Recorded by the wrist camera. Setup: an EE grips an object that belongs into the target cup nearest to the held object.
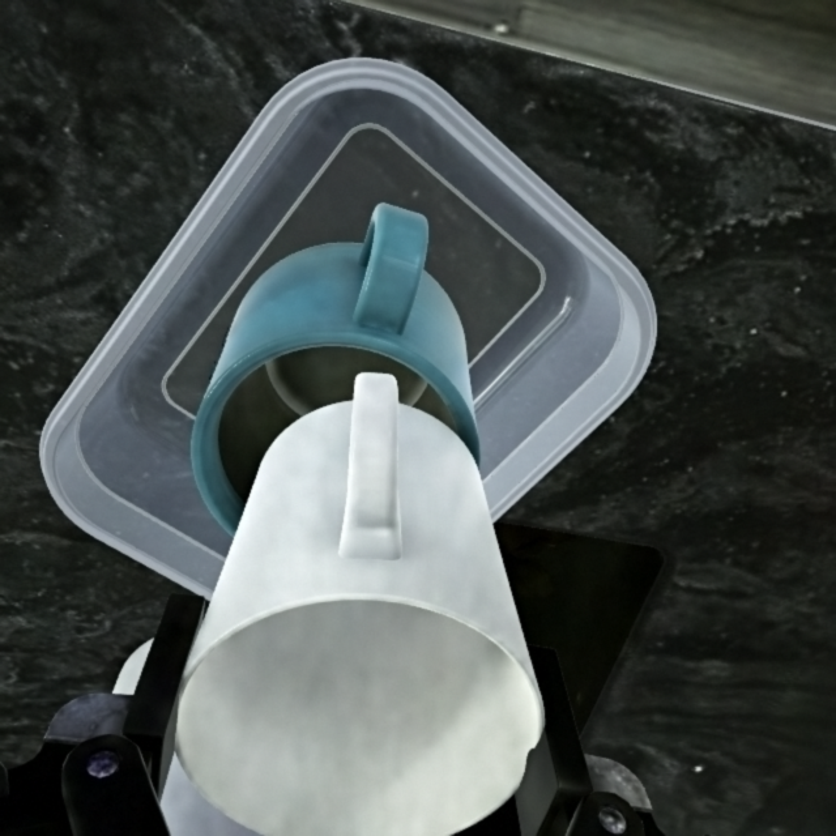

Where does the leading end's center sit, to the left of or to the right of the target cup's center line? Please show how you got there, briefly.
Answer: Leading end at [369, 499], target cup at [336, 466]
Gap along the axis ≈ 1.2 mm
Pushed straight in, it lands at [369, 496]
Its miss has a component of 35.0 px to the right
Scale that way ≈ 3.5 px/mm
Offset = 35.0 / 3.5 = 10.0 mm
Answer: Right
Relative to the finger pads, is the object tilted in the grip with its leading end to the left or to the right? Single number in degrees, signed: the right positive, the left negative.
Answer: 0
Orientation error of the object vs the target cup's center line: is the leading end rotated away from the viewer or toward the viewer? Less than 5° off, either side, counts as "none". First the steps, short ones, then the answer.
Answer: If it were straight, the object would be seen about 35° from end-on
It's seen about 34° from end-on
Its back end leans 35 - 34 = 1° toward the viewer, so its leading end points away from the viewer
Answer: none
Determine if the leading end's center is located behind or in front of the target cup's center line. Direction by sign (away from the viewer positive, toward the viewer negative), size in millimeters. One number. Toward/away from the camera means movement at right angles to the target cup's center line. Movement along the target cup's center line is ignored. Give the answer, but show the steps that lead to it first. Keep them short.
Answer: Leading end at [369, 499], target cup at [336, 466]
Gap along the axis ≈ 1.2 mm
Pushed straight in, it lands at [369, 496]
Its miss has a component of 28.2 px away from the viewer
Scale that way ≈ 2.92 px/mm
Offset = 28.2 / 2.92 = 9.7 mm
Answer: 9.7
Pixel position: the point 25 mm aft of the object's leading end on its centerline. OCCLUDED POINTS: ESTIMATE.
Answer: [367, 553]
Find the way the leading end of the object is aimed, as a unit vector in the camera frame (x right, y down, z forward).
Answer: [-0.03, -0.47, 0.88]
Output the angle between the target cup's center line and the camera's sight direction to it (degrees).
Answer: 33
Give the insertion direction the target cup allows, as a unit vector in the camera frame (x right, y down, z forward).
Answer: [-0.03, -0.48, 0.88]
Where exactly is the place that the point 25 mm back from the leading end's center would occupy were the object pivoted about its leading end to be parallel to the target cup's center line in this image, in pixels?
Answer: [367, 554]
